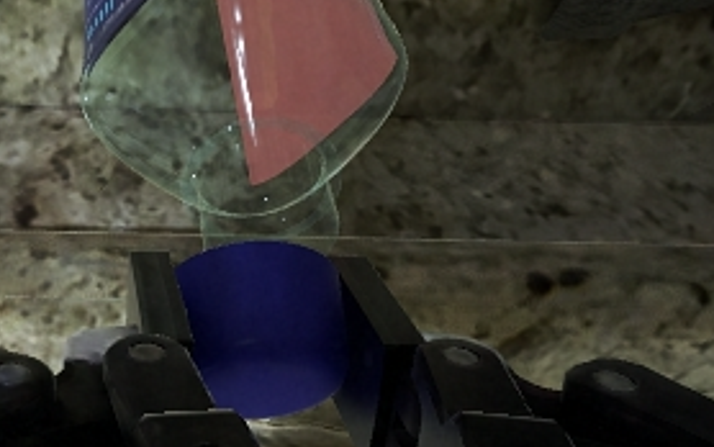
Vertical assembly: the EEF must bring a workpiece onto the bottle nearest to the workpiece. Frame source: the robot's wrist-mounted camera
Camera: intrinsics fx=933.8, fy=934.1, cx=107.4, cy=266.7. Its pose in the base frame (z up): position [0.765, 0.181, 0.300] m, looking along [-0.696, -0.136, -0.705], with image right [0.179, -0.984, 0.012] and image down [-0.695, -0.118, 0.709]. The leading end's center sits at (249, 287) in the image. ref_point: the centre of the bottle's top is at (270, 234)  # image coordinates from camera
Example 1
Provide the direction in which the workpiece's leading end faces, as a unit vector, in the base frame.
[0.22, 0.04, -0.98]
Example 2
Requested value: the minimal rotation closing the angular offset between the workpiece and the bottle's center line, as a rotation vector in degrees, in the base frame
[-2, 13, 0]
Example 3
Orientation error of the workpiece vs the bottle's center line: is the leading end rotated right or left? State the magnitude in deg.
right, 3°
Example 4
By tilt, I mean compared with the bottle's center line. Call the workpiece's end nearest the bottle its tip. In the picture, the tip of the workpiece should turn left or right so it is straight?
left
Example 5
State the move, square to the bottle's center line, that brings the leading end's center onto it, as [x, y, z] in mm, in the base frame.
[1.9, -5.1, 0.0]
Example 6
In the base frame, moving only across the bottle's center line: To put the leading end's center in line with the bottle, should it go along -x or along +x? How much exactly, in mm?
+x, 1.9 mm
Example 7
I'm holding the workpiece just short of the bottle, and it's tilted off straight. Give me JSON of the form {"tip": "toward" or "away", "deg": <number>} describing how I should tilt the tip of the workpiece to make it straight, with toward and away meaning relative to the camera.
{"tip": "away", "deg": 12}
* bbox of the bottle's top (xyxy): [202, 181, 340, 281]
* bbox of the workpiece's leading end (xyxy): [161, 238, 339, 329]
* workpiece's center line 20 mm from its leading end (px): (260, 391)
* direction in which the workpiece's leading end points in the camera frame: [-0.01, -0.85, 0.53]
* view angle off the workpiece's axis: 60°
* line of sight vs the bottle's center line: 44°
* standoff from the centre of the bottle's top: 12.9 mm
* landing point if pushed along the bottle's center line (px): (241, 238)
